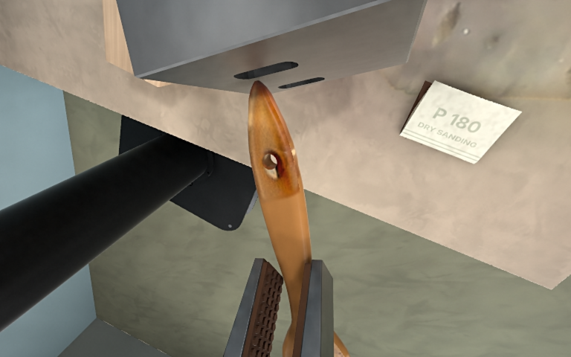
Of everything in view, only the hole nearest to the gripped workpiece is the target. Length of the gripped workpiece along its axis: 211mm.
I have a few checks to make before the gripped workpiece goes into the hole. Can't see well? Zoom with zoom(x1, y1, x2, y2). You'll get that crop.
zoom(130, 20, 350, 240)
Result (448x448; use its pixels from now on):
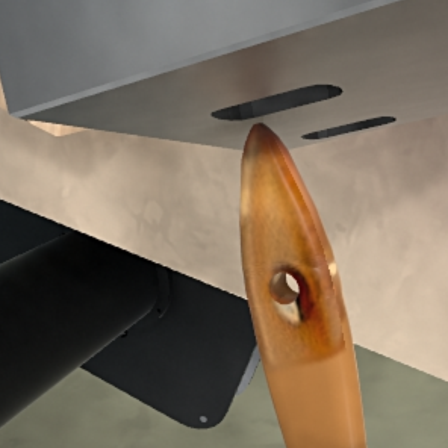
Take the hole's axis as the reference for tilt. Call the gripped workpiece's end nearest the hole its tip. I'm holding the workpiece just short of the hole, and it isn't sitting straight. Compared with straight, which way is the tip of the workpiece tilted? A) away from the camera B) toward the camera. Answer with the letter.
B
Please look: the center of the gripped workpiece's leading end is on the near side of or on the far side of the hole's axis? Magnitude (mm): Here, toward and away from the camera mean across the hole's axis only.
far side, 8.7 mm
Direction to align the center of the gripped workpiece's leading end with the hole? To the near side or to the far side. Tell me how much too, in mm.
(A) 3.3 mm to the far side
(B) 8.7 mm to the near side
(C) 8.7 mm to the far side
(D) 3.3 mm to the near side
B
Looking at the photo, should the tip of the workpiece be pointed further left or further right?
It should be pointed further right.
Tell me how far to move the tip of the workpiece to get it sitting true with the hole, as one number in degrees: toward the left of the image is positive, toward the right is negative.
-2°
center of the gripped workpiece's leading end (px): (258, 123)
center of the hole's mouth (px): (276, 103)
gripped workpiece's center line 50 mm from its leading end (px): (309, 364)
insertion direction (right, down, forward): [-0.16, -0.97, -0.16]
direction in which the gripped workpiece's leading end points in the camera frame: [-0.19, -0.95, -0.24]
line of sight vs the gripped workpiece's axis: 84°
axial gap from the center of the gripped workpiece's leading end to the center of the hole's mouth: 1.3 mm
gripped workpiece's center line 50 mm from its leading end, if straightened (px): (301, 371)
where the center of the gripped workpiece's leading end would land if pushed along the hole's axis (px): (257, 117)
